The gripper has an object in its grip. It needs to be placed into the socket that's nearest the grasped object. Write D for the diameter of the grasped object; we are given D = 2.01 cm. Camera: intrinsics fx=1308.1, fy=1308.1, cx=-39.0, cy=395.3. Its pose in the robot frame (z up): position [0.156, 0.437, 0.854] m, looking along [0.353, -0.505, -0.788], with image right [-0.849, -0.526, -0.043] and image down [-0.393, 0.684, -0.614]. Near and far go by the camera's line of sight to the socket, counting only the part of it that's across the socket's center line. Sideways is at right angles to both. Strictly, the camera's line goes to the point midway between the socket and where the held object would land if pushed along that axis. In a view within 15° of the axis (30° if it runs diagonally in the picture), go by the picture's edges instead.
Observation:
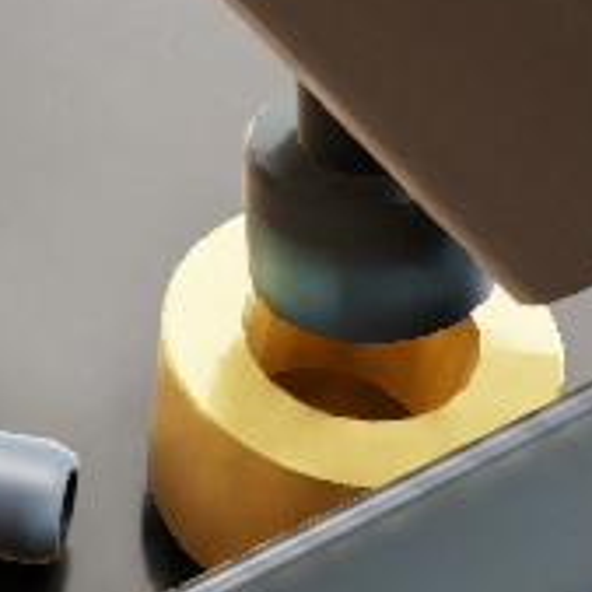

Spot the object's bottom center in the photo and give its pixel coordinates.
[371, 268]
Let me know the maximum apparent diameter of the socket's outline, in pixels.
241 px
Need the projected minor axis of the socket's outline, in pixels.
171 px
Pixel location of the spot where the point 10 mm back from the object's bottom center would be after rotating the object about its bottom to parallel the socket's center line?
[397, 180]
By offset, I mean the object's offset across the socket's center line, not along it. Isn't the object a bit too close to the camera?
Yes
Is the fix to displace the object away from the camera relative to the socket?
Yes
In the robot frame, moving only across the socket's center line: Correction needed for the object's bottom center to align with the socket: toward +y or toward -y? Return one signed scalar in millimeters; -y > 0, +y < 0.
+2.0
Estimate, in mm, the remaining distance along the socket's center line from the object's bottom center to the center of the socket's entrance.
9.6 mm
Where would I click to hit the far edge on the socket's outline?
[383, 249]
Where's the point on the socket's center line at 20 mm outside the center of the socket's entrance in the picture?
[409, 162]
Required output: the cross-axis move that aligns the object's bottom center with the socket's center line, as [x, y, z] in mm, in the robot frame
[-0.2, -2.0, 0.0]
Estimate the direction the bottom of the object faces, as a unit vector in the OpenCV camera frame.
[0.19, 0.70, 0.69]
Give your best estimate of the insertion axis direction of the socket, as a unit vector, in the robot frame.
[0.00, 0.00, -1.00]
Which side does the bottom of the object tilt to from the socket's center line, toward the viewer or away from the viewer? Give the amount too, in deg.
Toward, 3 deg
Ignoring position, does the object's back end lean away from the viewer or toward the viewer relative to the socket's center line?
Away
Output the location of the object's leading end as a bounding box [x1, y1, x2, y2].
[249, 195, 499, 351]
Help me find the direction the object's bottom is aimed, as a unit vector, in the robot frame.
[-0.19, 0.03, -0.98]
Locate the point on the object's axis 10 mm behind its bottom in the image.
[374, 172]
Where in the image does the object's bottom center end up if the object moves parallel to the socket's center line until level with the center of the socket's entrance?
[349, 342]
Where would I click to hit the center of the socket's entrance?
[359, 328]
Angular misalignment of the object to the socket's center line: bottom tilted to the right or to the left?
Right
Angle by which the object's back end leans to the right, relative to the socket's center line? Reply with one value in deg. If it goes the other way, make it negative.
-11
